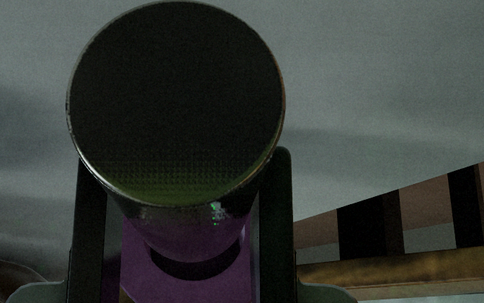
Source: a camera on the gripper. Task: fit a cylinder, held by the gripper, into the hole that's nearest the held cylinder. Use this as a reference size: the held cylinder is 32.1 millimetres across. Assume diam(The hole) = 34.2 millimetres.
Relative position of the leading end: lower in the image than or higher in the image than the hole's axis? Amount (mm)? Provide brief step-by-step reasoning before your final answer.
Leading end at (190, 205), hole at (193, 229)
Gap along the axis ≈ 30.7 mm
Pushed straight in, it lands at (192, 231)
Its miss has a component of 1.7 px down in the image
Scale that way ≈ 2.93 px/mm
Offset = 1.7 / 2.93 = 0.6 mm
Answer: Lower, 0.6 mm
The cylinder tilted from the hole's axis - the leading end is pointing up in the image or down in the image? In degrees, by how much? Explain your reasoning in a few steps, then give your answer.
Leading end at (190, 205)
50 mm back along its center line: (183, 157)
If it were straight, that would be at (183, 135)
The difference has a component of 21.4 px down in the image
At about 4.71 px/mm, that's 21.4 / 4.71 = 4.5 mm
Its back end leans asin(4.5 / 50) = 5° that way, so its leading end points up in the image
Answer: Up, 5°
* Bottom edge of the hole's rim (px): (193, 280)
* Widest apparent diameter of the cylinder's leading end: 114 px
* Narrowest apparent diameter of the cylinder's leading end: 111 px
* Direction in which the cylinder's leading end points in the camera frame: [0.03, 0.19, 0.98]
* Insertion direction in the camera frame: [0.03, 0.28, 0.96]
